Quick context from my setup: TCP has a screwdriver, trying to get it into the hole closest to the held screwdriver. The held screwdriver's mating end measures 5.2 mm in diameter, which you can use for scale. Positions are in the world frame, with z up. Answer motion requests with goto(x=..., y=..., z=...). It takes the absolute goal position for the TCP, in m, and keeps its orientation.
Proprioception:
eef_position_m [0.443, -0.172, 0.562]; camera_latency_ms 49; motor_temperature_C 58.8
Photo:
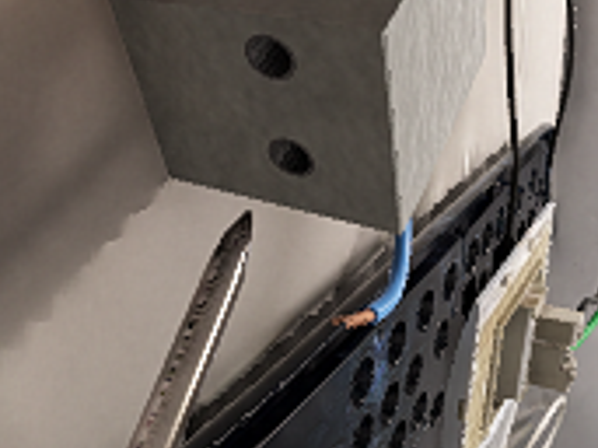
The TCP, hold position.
goto(x=0.443, y=-0.172, z=0.562)
